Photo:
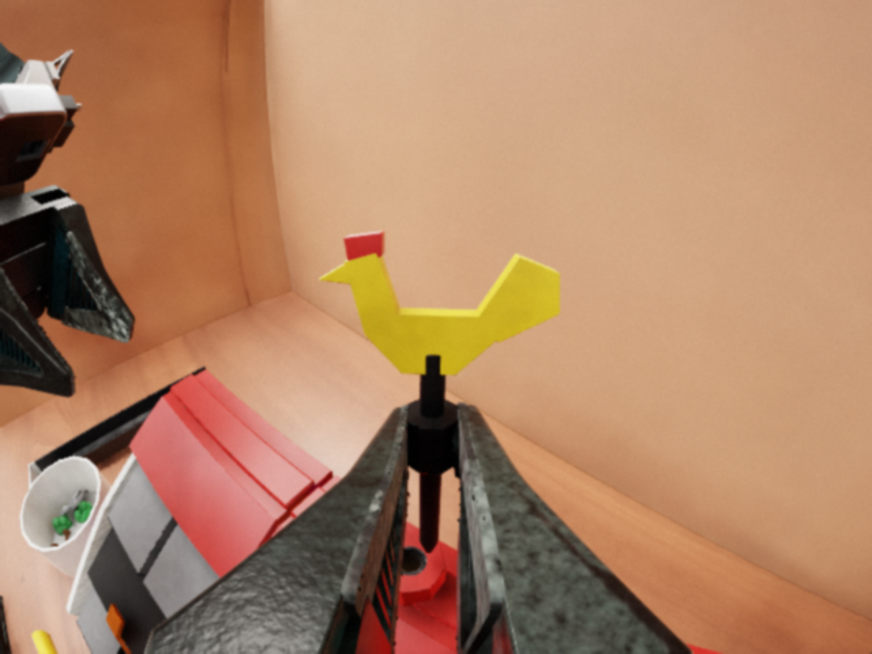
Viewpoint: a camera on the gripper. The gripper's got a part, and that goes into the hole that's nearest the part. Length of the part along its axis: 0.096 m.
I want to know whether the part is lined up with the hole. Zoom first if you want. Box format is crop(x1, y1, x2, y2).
crop(360, 480, 500, 620)
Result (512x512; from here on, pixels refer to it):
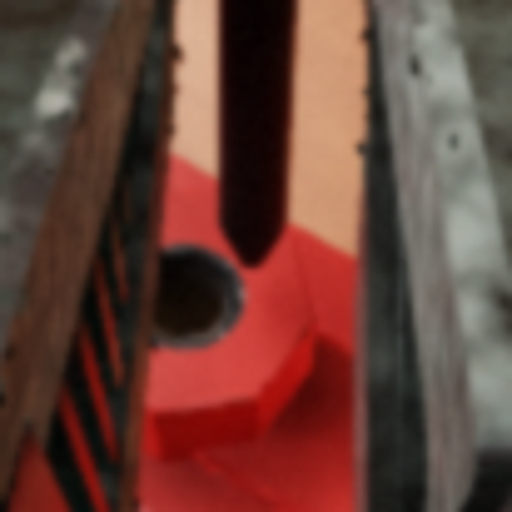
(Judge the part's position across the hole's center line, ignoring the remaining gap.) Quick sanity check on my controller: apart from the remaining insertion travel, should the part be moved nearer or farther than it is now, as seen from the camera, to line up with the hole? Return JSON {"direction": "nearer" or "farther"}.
{"direction": "nearer"}
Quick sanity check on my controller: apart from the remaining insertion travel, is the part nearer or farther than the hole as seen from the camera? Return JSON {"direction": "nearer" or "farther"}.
{"direction": "farther"}
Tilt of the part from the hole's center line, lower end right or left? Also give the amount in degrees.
left, 2°
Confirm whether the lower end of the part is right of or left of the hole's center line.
right
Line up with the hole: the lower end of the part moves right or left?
left
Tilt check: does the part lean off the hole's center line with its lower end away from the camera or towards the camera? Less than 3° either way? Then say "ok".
towards
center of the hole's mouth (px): (183, 296)
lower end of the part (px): (251, 259)
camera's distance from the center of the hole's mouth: 13.2 cm
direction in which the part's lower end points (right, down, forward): [-0.03, 0.95, 0.32]
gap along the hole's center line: 3.7 mm
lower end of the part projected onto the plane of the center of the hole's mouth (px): (251, 275)
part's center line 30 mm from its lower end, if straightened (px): (252, 93)
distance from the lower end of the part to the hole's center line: 6.4 mm
